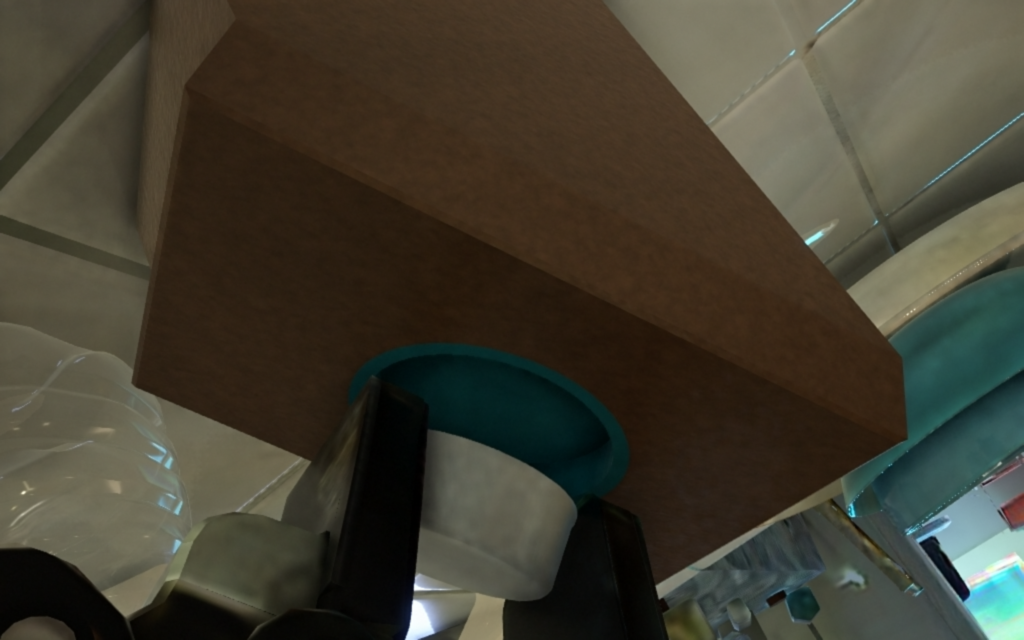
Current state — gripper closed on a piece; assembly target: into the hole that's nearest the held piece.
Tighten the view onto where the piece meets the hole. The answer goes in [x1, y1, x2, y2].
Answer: [240, 170, 710, 640]
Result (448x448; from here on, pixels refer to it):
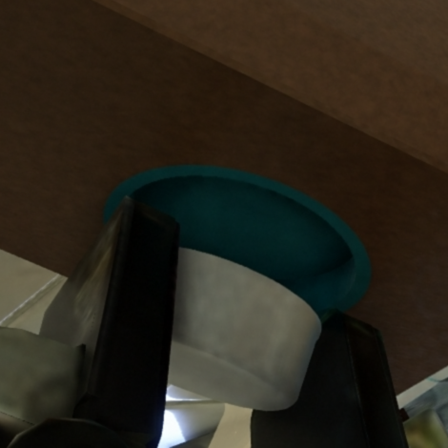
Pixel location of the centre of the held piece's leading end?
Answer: (221,294)
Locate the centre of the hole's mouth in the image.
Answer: (234,252)
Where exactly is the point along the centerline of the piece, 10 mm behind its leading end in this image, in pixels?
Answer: (194,366)
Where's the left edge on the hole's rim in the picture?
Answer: (117,218)
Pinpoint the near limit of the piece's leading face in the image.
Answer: (229,258)
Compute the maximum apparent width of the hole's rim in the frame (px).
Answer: 245 px
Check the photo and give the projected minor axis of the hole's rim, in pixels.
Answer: 128 px
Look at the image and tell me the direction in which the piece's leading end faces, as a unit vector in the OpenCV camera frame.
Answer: [0.32, -0.82, 0.47]
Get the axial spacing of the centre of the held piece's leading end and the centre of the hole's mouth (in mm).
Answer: 4.9 mm
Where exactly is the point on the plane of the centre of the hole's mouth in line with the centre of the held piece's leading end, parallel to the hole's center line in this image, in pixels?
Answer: (230,263)
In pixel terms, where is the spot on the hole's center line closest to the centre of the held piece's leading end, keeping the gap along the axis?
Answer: (225,283)
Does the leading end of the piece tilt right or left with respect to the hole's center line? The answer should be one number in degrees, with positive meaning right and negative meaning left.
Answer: +4
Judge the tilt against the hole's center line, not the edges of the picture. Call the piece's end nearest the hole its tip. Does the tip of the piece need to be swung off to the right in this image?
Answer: No.
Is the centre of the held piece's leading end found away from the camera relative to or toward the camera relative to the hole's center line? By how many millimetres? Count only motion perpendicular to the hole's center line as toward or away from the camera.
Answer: Away, 3.0 mm
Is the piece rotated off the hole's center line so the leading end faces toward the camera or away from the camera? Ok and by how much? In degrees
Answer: Toward, 11°
